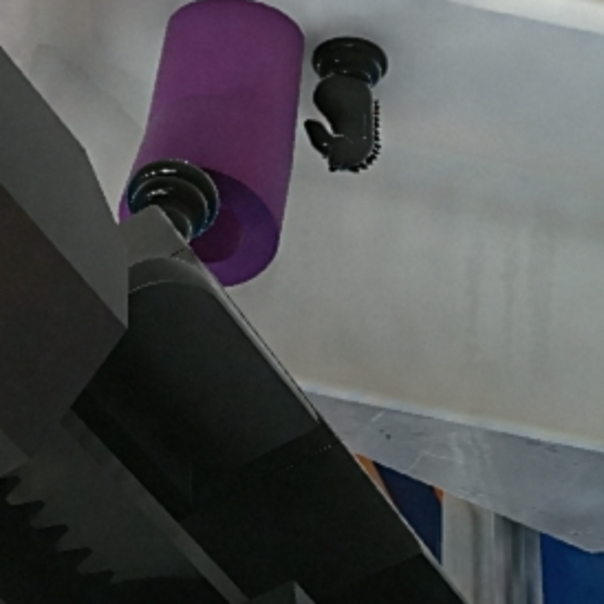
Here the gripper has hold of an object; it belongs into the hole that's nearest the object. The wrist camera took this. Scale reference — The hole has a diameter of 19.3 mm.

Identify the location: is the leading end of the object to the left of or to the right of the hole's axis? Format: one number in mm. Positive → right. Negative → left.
-6.6

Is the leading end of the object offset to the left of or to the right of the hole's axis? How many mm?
6.6 mm left

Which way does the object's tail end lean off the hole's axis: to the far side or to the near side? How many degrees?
3° to the near side

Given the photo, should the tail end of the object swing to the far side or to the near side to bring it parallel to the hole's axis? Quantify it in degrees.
3° to the far side

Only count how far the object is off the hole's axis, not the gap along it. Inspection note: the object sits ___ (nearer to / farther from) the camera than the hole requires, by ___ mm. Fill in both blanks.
Nearer to, 12.4 mm

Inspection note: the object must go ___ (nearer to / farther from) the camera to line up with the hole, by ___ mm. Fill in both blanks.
Farther from, 12.4 mm

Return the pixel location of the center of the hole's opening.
(197, 229)

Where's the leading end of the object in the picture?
(173, 193)

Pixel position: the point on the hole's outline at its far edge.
(187, 260)

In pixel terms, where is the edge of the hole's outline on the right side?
(241, 242)

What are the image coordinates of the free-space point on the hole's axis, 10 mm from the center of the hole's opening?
(188, 263)

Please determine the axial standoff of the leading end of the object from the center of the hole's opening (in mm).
5.2

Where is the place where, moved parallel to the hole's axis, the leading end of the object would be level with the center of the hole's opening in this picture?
(178, 177)
